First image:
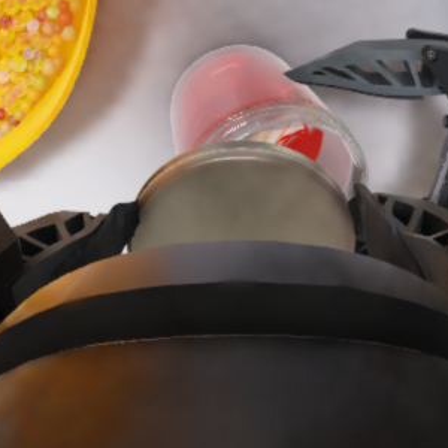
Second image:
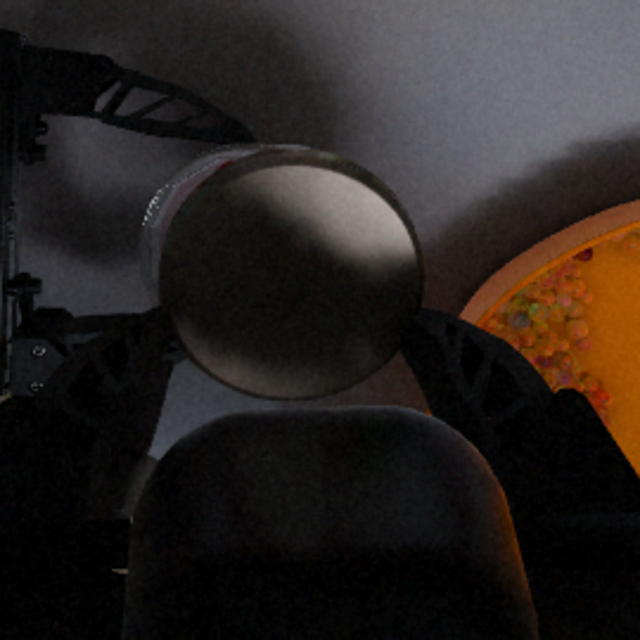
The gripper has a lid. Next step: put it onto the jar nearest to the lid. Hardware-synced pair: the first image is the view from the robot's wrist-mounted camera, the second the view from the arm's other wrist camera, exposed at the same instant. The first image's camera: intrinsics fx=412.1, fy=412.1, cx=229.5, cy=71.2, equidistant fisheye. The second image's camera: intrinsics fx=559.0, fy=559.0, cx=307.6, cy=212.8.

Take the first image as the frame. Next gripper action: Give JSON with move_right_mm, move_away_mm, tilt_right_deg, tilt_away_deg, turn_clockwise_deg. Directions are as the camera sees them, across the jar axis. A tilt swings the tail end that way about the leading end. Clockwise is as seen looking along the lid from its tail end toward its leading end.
{"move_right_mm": 21.6, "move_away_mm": 7.7, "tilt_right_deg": 9, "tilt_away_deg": 13, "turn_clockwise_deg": 0}
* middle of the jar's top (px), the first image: (283, 204)
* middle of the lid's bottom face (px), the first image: (240, 242)
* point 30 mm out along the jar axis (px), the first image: (307, 252)
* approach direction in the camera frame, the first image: [-0.20, -0.36, 0.91]
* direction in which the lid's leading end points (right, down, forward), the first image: [0.02, -0.21, 0.98]
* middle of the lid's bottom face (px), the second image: (292, 276)
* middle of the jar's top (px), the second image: (241, 258)
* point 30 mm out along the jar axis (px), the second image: (215, 278)
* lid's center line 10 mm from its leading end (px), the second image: (293, 288)
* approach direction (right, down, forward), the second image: [0.16, -0.12, 0.98]
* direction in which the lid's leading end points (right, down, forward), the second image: [-0.05, -0.29, 0.96]
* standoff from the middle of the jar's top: 19.3 mm
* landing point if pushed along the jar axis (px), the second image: (302, 263)
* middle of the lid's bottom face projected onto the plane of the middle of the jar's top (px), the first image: (230, 210)
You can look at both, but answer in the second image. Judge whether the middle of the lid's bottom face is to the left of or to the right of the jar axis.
right
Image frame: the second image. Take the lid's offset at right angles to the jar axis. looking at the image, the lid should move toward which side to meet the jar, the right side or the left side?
the left side
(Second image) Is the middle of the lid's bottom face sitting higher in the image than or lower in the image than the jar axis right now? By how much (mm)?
lower, 1.0 mm
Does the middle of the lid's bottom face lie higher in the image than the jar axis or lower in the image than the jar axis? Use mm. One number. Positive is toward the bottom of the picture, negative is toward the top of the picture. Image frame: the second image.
1.0
